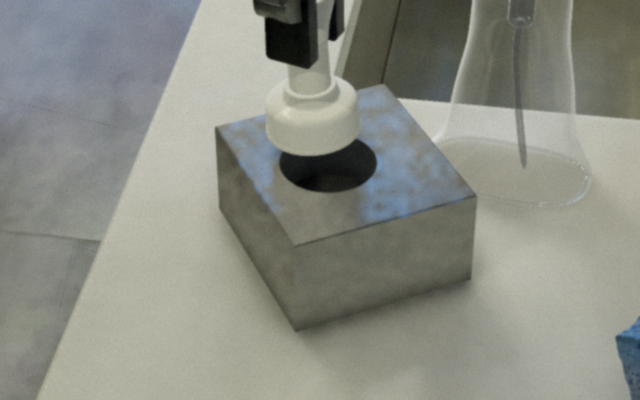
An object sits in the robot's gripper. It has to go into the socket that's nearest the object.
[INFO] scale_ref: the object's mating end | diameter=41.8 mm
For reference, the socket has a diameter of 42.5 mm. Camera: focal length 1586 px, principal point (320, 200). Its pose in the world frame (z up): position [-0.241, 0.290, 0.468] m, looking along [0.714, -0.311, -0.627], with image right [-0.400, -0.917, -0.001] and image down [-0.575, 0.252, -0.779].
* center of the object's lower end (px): (313, 128)
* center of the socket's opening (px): (328, 162)
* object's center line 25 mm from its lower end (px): (309, 80)
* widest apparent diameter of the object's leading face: 95 px
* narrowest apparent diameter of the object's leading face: 54 px
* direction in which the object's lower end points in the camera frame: [0.07, 0.79, 0.61]
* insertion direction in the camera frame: [0.00, 0.78, 0.63]
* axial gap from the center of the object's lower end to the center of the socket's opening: 6.9 mm
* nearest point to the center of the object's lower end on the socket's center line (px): (328, 149)
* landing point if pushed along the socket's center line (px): (313, 140)

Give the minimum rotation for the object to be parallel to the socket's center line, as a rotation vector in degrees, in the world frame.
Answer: [3, -3, 0]

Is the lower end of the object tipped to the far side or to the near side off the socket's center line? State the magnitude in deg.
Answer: near side, 1 degree

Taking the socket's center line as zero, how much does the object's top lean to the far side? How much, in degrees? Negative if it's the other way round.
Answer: 1

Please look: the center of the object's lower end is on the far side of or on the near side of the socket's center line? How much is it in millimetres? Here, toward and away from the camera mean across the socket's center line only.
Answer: far side, 15.6 mm

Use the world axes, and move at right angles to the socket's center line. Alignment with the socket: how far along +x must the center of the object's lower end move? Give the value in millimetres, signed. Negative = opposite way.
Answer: -16.8

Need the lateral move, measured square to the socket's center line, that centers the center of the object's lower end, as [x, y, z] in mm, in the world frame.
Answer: [-16.8, 0.5, 0.0]

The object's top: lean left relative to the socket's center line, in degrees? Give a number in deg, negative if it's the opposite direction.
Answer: 4

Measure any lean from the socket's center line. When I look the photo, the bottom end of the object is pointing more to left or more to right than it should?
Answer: right

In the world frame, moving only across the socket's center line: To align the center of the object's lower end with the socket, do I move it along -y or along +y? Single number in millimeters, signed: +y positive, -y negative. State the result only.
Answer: 0.5
